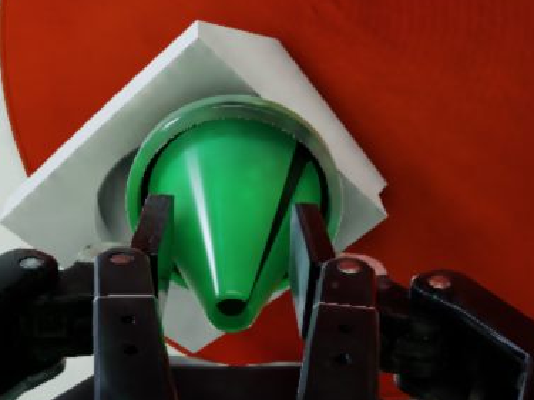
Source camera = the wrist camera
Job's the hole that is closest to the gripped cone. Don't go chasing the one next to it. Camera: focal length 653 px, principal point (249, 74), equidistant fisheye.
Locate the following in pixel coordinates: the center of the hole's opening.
(194, 219)
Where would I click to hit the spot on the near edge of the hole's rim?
(185, 133)
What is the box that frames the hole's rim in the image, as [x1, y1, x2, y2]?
[94, 133, 293, 291]
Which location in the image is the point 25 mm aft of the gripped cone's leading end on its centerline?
(233, 230)
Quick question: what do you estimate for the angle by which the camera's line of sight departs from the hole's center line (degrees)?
38
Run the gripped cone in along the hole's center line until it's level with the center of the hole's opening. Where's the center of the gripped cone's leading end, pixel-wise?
(232, 181)
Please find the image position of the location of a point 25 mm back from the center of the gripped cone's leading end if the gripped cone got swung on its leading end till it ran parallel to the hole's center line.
(241, 244)
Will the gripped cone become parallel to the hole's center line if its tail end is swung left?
no
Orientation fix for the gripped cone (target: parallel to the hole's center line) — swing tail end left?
no
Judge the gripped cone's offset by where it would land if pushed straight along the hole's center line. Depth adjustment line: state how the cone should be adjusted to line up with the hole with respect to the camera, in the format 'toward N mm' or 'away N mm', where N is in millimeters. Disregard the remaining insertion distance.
away 15.2 mm
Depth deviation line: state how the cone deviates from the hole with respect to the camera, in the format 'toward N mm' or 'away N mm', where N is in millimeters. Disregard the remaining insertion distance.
toward 15.2 mm
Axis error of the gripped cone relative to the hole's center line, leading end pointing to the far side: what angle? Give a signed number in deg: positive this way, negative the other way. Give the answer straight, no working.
12
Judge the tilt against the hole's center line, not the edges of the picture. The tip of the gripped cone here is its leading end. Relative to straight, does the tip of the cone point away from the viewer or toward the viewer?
away
